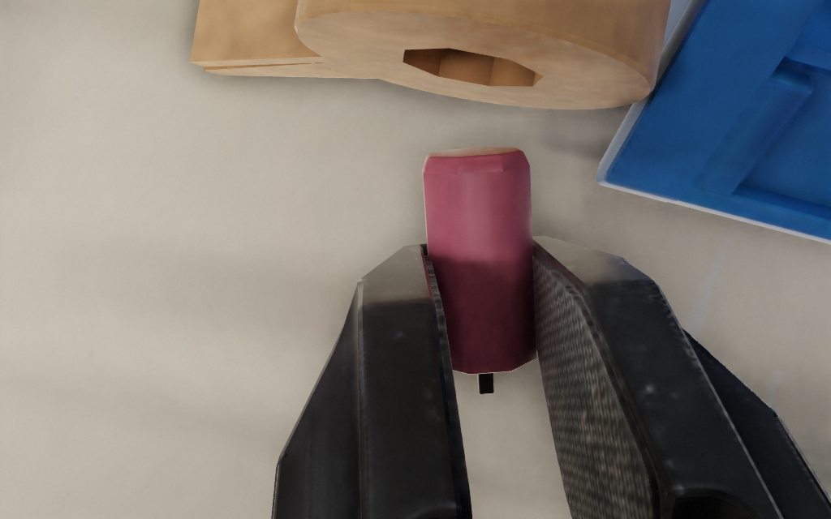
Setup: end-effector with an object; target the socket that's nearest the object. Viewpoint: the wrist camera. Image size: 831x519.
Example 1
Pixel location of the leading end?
(473,151)
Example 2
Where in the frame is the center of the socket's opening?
(470,68)
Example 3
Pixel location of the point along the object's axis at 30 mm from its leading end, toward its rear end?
(485,377)
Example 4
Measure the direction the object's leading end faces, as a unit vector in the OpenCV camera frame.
[-0.07, -0.97, -0.21]
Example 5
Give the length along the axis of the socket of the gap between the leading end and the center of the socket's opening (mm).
8.5 mm
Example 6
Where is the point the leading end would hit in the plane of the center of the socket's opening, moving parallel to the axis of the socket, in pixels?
(485,83)
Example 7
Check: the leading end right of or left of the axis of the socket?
Right
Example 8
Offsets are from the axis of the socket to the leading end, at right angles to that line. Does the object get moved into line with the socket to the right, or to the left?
left
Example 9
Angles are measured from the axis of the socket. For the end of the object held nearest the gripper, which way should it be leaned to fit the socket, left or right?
left
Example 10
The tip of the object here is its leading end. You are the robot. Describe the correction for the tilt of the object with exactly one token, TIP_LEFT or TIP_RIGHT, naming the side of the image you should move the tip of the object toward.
TIP_RIGHT
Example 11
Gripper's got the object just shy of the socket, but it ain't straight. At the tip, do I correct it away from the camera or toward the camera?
Away
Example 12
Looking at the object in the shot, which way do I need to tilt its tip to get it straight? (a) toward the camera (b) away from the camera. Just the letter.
b
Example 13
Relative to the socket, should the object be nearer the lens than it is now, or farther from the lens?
Nearer
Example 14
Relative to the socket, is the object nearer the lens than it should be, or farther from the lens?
Farther
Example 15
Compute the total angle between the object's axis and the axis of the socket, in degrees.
17°
